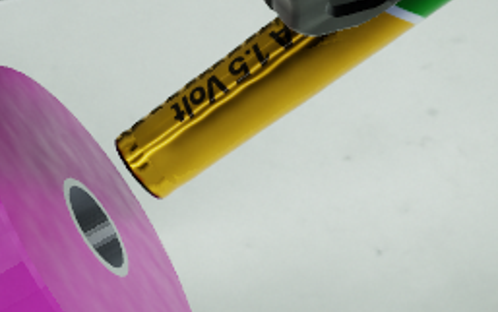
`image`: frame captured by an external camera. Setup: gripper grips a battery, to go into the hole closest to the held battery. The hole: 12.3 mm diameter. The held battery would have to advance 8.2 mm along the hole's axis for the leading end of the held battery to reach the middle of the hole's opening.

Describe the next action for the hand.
Tilt the battery's back end 5.1 degrees toward the bottom of the picture, pivoting on its leading end. Move the battery 3.7 mm toward the bottom of the picture and 2.0 mm toward the viewer. Then slide it straight in.
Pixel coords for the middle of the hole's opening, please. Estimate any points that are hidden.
(96, 226)
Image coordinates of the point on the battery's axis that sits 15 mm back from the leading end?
(235, 99)
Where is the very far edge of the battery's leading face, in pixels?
(145, 165)
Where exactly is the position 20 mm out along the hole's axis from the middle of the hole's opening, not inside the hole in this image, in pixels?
(233, 148)
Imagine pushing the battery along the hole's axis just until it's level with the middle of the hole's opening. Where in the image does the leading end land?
(85, 199)
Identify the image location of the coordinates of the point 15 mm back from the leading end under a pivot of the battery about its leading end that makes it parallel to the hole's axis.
(241, 108)
